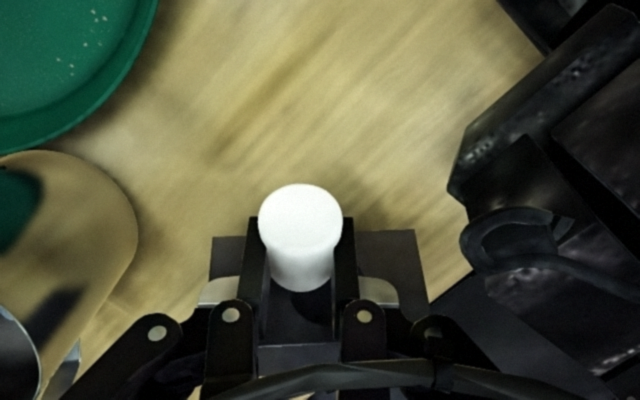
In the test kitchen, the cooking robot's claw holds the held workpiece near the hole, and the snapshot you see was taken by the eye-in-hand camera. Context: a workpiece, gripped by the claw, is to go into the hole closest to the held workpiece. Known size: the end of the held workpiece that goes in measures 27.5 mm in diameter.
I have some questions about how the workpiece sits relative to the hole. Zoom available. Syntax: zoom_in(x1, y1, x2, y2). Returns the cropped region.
zoom_in(200, 160, 410, 370)
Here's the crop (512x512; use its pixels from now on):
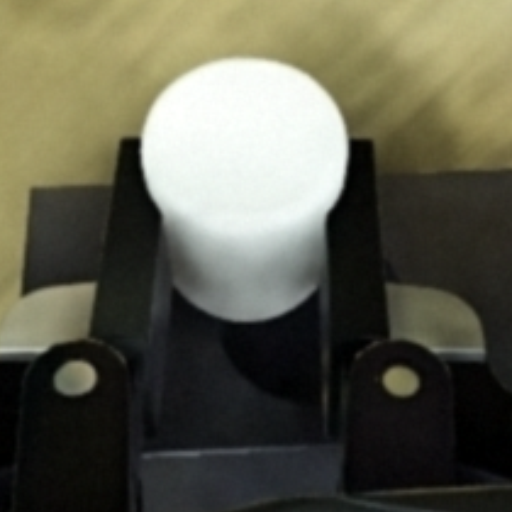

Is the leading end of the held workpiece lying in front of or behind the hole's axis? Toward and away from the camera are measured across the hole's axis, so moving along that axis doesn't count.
Behind

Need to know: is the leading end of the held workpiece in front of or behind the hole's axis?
Behind
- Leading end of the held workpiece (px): x=247, y=246
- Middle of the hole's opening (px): x=310, y=309
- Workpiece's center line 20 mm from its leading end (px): x=245, y=181
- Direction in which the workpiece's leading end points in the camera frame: [-0.02, 0.57, 0.82]
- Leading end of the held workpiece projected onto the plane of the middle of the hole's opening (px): x=247, y=258
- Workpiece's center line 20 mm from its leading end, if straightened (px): x=244, y=181
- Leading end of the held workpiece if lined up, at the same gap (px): x=311, y=297
